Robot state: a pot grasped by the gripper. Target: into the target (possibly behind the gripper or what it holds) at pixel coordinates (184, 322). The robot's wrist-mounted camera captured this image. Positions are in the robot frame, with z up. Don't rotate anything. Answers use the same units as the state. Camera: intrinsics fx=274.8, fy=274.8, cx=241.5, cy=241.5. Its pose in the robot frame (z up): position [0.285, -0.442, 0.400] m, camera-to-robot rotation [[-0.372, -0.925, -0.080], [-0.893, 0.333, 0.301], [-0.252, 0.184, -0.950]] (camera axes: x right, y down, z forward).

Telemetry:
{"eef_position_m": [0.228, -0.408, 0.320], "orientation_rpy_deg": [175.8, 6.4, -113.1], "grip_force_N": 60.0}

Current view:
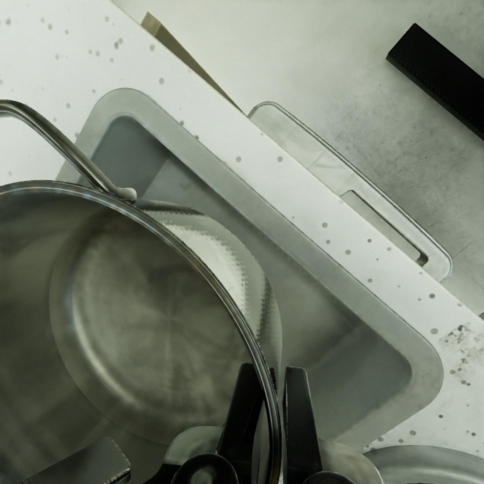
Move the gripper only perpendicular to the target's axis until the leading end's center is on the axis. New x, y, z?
[0.212, -0.393, 0.320]
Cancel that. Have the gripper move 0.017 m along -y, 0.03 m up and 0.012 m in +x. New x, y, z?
[0.240, -0.425, 0.350]
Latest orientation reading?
[175.8, 6.4, -113.1]
